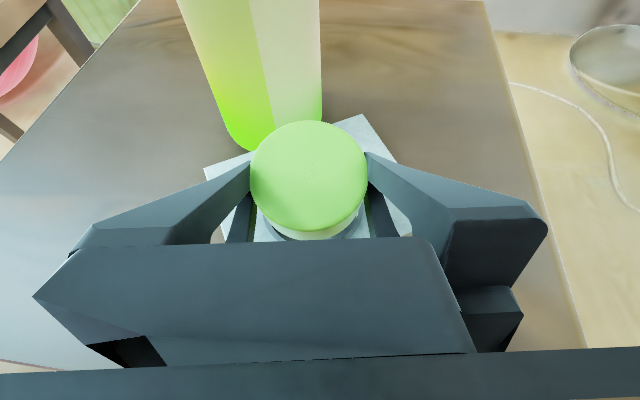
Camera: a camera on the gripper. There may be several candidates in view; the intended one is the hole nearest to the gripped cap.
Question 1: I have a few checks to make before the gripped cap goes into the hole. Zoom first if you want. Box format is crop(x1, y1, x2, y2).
crop(240, 70, 470, 300)
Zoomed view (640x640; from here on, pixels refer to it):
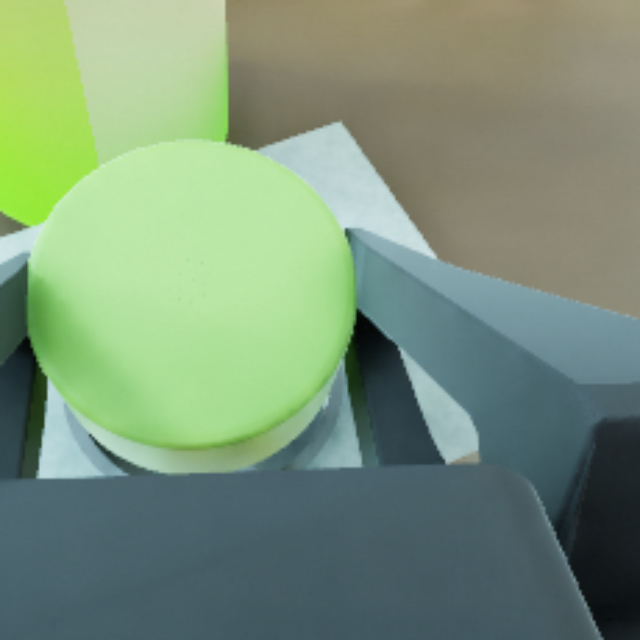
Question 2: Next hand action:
Swing the gripped cap's tail end 11 degrees further from the camera, pivoting on its bottom. Move the gripped cap 4.6 mm further from the camera. Then push it straight in.
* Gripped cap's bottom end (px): [196, 334]
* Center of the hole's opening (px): [202, 374]
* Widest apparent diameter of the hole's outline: 254 px
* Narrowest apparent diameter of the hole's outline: 223 px
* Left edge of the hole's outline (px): [75, 385]
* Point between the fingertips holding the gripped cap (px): [192, 275]
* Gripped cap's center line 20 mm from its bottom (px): [190, 287]
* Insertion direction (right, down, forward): [0.02, 0.49, 0.87]
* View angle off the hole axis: 29 degrees
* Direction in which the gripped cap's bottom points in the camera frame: [0.01, 0.31, 0.95]
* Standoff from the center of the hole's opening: 22.4 mm
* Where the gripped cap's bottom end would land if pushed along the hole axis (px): [201, 395]
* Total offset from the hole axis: 4.6 mm
